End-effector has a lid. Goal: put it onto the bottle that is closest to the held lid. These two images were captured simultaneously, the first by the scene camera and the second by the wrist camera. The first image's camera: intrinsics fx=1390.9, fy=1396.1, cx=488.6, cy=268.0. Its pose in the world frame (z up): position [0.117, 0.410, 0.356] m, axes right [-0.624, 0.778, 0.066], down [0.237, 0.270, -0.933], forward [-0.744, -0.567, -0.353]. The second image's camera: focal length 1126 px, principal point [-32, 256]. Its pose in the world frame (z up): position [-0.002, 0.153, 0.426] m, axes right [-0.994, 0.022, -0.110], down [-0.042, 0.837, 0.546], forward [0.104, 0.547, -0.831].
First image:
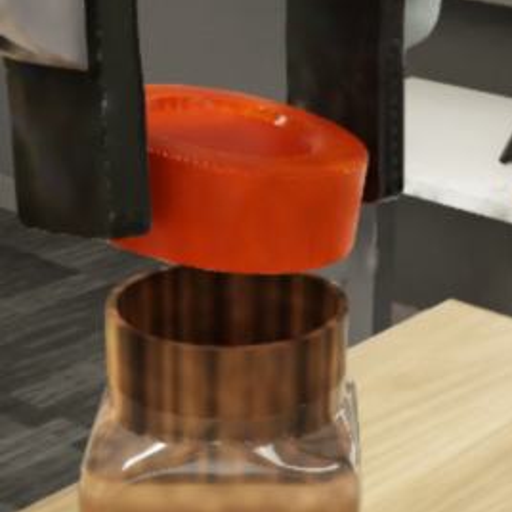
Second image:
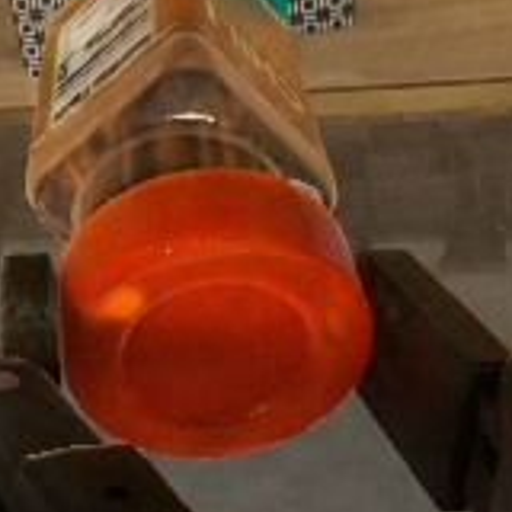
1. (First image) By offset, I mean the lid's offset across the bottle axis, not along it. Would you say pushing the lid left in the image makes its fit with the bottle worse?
Yes
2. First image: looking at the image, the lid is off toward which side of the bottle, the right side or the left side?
the left side
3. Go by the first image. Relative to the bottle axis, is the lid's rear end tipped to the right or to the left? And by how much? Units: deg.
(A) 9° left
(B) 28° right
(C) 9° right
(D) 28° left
C
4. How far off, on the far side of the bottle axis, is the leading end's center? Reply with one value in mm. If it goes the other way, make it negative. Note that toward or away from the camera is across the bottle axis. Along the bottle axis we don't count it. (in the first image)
5
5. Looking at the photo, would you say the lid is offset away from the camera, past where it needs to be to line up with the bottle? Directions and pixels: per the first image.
Yes
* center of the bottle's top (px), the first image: [228, 302]
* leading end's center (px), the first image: [212, 218]
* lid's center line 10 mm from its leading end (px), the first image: [222, 157]
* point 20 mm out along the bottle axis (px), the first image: [228, 179]
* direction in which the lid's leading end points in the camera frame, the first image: [-0.22, 0.92, 0.33]
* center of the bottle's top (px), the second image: [184, 269]
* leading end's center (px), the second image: [199, 287]
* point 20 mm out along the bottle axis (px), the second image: [191, 345]
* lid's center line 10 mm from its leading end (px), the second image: [210, 333]
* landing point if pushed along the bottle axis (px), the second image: [195, 244]
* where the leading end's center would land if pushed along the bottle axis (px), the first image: [212, 291]
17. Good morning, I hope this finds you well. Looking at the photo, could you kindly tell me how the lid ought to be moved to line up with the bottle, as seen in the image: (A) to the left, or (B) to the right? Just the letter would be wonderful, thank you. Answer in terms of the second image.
A
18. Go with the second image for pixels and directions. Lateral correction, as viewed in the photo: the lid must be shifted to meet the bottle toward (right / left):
Left
